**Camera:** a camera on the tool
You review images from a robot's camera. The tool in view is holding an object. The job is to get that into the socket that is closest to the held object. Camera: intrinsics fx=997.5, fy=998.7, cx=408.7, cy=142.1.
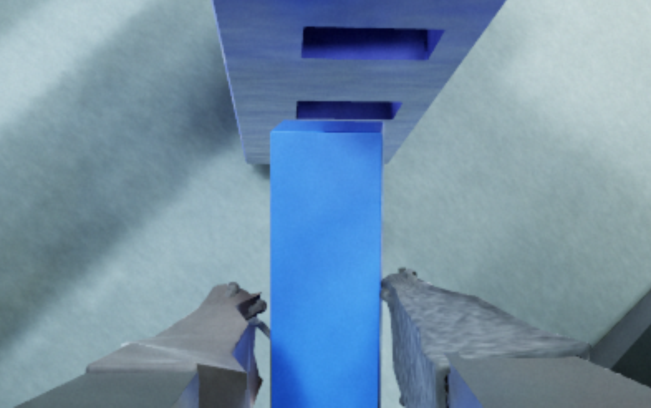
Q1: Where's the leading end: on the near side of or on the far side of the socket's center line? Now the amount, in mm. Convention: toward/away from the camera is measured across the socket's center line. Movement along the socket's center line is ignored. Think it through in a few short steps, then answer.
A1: Leading end at [329, 125], socket at [369, 44]
Gap along the axis ≈ 10.1 mm
Pushed straight in, it lands at [329, 50]
Its miss has a component of 5.6 px to the far side
Scale that way ≈ 2.01 px/mm
Offset = 5.6 / 2.01 = 2.8 mm
So: Far side, 2.8 mm
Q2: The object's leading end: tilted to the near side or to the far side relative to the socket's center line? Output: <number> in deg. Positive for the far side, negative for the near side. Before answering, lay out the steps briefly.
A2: If it were straight, the object would be seen about 79° from end-on
It's seen about 97° from end-on
Its tail end leans 97 - 79 = 18° to the far side, so its leading end points to the near side
So: -18
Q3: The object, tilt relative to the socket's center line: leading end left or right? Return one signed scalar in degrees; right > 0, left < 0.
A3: 1
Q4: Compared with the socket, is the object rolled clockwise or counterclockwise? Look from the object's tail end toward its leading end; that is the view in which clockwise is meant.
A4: Counterclockwise
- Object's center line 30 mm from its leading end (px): [328, 348]
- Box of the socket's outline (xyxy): [300, 26, 445, 60]
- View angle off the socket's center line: 75°
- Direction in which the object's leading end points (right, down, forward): [0.02, -0.99, -0.13]
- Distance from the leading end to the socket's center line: 5.9 mm
